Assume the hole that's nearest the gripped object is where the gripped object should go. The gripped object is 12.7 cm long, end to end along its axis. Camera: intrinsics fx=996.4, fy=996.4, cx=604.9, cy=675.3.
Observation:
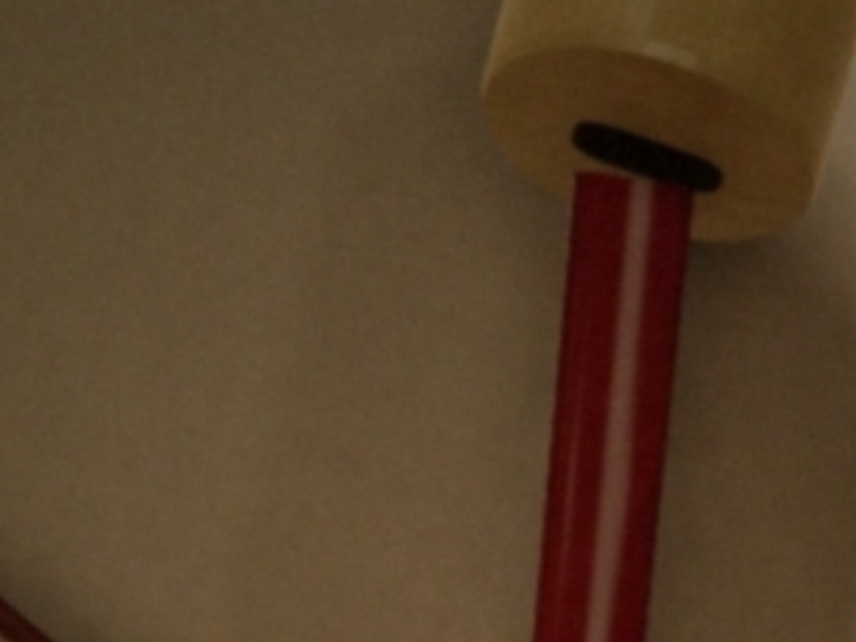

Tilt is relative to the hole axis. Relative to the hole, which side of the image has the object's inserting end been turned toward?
Left
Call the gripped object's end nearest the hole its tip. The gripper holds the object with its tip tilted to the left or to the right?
The tip is tilted to the left.
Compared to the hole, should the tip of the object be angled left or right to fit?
Right.
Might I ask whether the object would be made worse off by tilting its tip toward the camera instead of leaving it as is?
Yes
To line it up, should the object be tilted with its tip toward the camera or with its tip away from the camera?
Tilt it 8° with its tip away from the camera.
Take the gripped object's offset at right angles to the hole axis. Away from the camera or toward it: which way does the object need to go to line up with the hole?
away
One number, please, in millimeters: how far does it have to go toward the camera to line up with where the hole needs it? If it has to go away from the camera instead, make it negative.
-3.6 mm
